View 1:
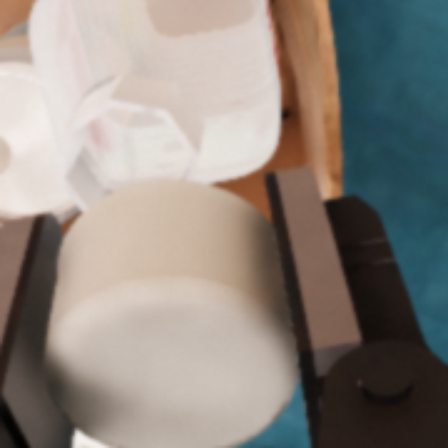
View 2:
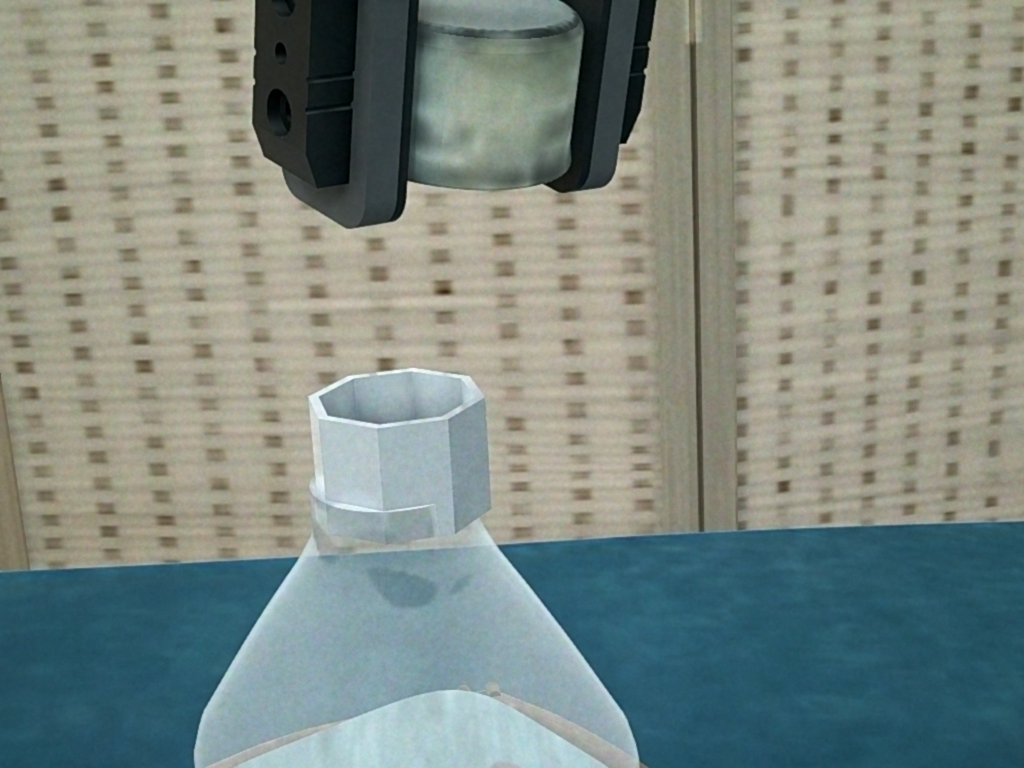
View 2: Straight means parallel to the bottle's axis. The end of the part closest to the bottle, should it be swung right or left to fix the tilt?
It should be swung right.

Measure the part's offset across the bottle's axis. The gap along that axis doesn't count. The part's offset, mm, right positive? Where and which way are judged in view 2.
11.3 mm

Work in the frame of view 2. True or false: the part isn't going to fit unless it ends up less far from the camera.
True

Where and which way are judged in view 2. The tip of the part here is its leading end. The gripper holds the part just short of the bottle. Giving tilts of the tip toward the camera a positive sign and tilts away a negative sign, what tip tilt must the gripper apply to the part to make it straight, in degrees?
+7°
